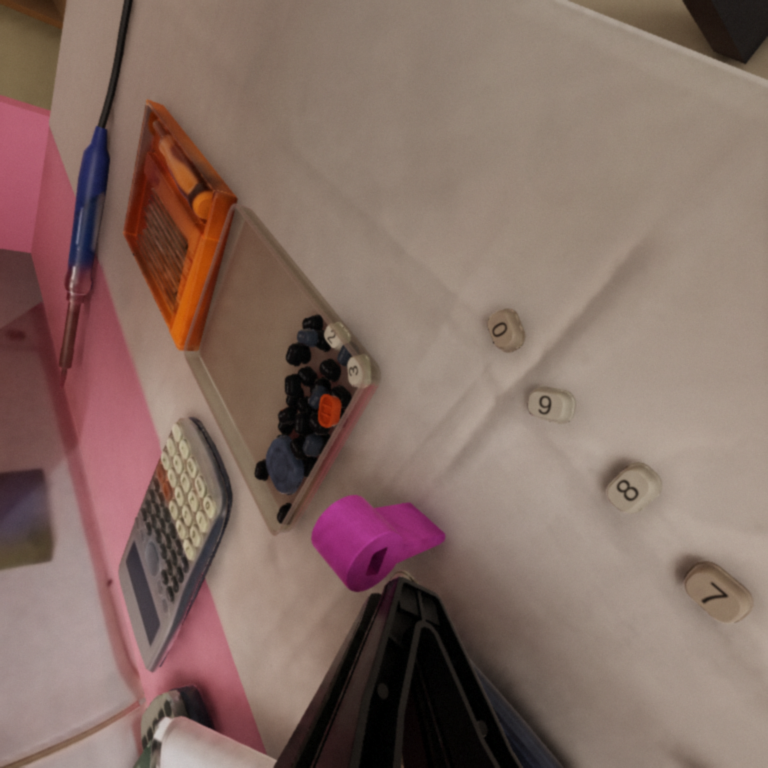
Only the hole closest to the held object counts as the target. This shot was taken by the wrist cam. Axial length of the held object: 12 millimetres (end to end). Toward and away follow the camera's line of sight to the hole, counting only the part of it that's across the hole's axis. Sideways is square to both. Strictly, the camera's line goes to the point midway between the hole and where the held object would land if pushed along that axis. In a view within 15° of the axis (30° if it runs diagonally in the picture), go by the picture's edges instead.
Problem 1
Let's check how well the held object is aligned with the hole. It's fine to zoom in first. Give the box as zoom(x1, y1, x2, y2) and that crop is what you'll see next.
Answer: zoom(320, 540, 420, 640)
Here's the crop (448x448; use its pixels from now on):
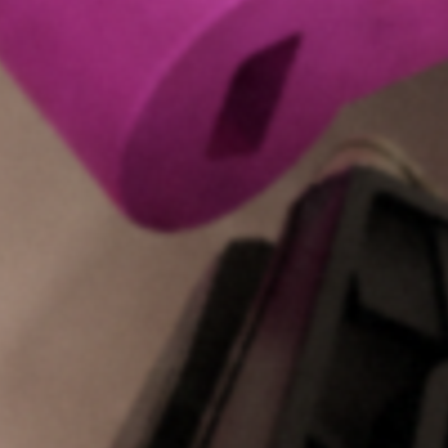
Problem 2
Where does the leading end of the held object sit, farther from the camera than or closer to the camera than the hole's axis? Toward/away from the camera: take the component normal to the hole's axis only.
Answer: Farther
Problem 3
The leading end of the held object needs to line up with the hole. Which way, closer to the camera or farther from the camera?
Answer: Closer
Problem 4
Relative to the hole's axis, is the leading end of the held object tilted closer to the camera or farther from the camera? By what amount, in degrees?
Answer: Closer, 20.8°
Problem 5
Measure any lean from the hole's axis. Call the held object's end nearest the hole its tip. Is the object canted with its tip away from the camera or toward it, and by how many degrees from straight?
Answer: Tip toward the camera, 20.8°
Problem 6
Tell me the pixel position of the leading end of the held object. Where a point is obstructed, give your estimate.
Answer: (313, 169)
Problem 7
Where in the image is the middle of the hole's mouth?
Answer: (251, 101)
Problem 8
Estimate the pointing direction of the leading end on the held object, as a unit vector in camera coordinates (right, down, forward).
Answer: [-0.68, -0.64, 0.36]
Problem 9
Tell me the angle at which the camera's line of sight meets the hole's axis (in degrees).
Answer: 61.3°
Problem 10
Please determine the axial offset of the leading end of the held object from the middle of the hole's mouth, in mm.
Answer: 5 mm
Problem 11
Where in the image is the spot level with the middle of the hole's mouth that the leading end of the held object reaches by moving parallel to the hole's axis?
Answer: (262, 113)
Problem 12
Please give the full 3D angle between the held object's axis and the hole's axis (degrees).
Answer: 20.8°
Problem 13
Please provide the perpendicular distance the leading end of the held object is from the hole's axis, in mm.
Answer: 2 mm
